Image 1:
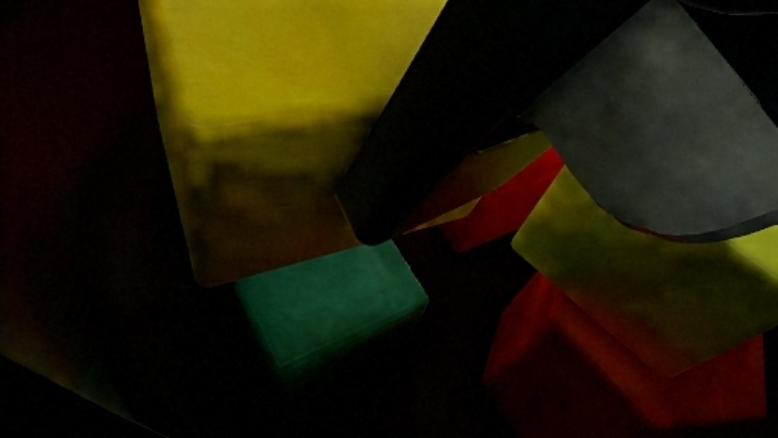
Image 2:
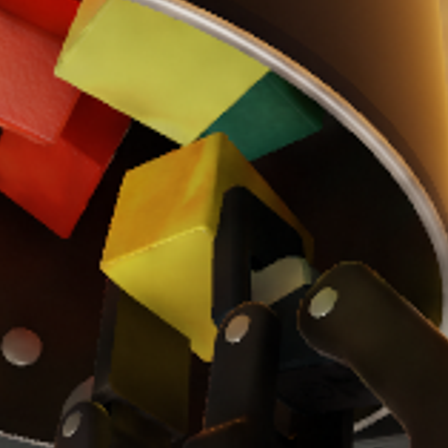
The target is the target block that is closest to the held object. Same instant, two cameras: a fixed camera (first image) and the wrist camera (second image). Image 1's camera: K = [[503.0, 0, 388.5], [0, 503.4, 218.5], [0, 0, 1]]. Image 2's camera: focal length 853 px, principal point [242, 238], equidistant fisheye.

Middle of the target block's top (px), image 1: [322, 265]
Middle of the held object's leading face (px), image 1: [317, 169]
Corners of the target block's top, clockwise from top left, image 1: [210, 229], [357, 180], [433, 300], [276, 376]
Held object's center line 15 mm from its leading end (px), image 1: [335, 97]
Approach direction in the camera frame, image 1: [-0.17, 0.56, 0.81]
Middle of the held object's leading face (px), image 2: [221, 205]
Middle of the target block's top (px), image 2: [238, 115]
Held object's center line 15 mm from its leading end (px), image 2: [213, 253]
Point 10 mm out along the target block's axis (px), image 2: [233, 144]
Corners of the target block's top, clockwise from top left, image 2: [151, 101], [246, 50], [325, 130], [231, 171]
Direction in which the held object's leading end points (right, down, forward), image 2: [0.10, -0.74, 0.66]
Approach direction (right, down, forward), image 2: [0.13, -0.80, 0.58]
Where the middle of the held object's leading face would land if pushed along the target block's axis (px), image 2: [236, 122]
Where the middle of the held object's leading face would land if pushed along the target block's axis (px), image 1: [309, 260]
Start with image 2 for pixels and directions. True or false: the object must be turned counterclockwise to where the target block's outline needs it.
True
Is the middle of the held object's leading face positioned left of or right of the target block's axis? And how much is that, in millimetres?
0.1 mm left
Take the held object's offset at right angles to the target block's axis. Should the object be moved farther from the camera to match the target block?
No
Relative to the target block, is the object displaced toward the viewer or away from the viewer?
Away from the viewer
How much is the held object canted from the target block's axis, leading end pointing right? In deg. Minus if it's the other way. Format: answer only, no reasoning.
-1
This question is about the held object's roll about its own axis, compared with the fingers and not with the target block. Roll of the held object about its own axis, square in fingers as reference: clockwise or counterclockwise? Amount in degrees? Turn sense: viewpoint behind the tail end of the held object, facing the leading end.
7° clockwise
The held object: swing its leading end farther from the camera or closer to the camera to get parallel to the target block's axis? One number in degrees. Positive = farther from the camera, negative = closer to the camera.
-6
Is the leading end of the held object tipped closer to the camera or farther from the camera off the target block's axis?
Farther
